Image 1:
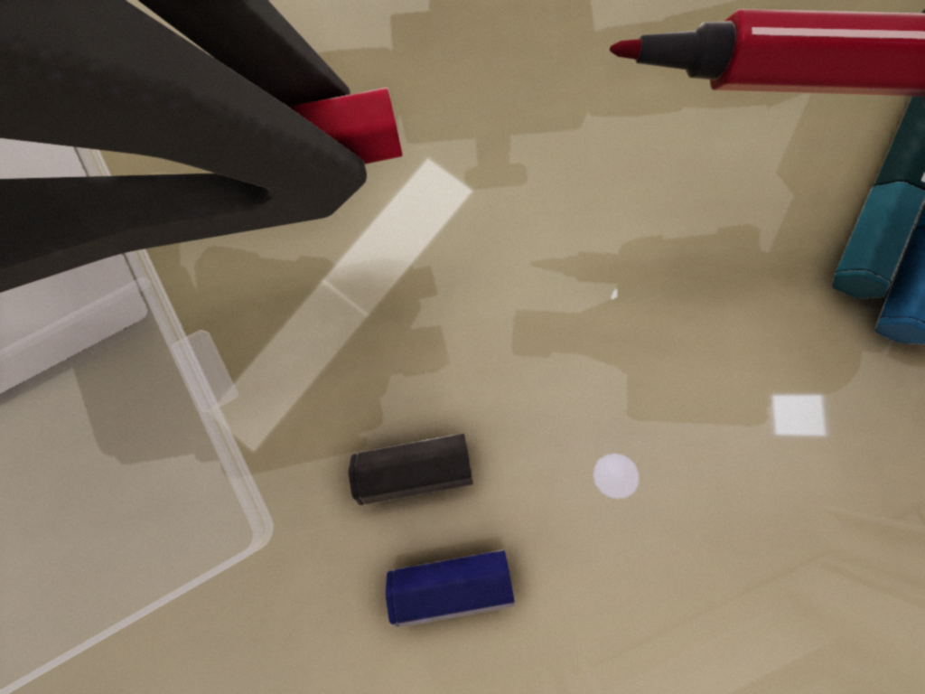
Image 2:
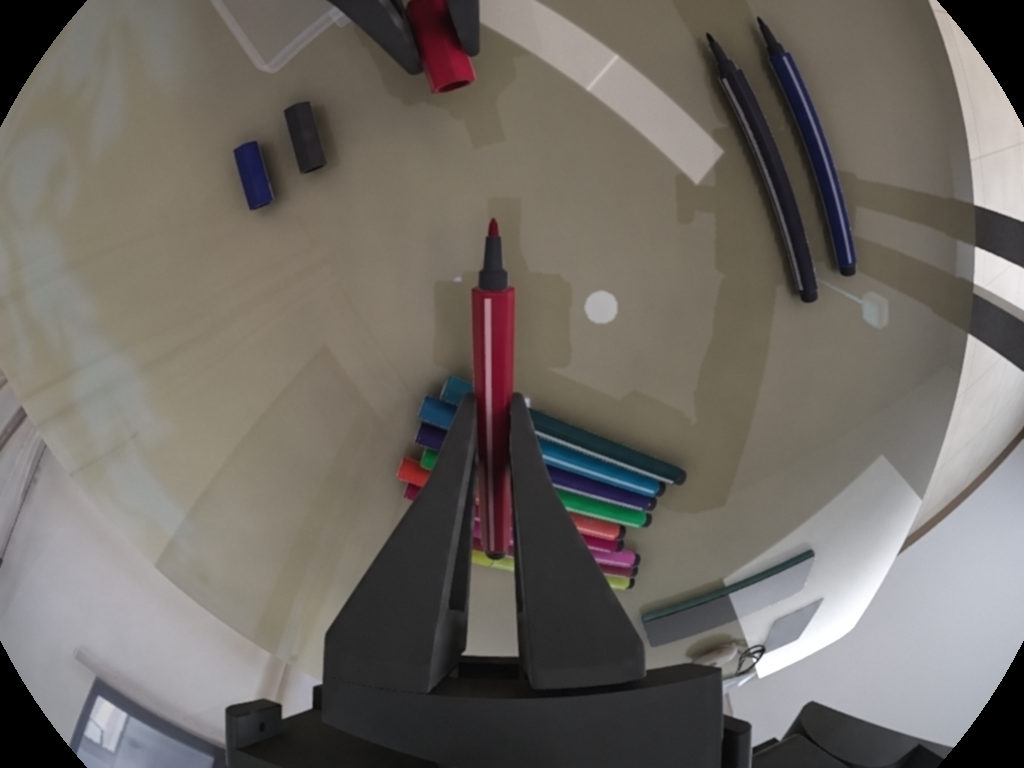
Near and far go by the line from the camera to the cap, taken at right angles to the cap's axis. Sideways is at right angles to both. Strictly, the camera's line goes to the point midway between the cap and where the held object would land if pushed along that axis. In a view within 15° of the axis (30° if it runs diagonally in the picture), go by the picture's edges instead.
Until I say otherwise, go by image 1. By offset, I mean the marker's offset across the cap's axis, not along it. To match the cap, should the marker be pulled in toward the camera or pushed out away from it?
Pushed out

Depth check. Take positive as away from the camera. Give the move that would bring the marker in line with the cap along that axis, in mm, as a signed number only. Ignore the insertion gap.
+5.4

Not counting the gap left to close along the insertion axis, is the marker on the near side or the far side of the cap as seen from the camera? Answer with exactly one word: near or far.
near

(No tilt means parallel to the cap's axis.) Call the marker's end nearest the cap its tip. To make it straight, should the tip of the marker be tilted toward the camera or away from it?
The tip should be tilted 12° toward the camera.

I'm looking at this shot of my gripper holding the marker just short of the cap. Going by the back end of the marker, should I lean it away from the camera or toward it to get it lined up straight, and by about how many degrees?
Away from the camera, 12°

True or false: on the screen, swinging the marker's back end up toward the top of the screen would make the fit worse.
False

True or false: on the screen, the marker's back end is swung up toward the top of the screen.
False

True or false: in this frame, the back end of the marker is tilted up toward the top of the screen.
False

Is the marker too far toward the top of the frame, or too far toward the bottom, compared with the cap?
Too far toward the top

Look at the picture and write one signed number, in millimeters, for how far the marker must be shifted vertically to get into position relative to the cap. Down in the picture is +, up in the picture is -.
+4.4 mm
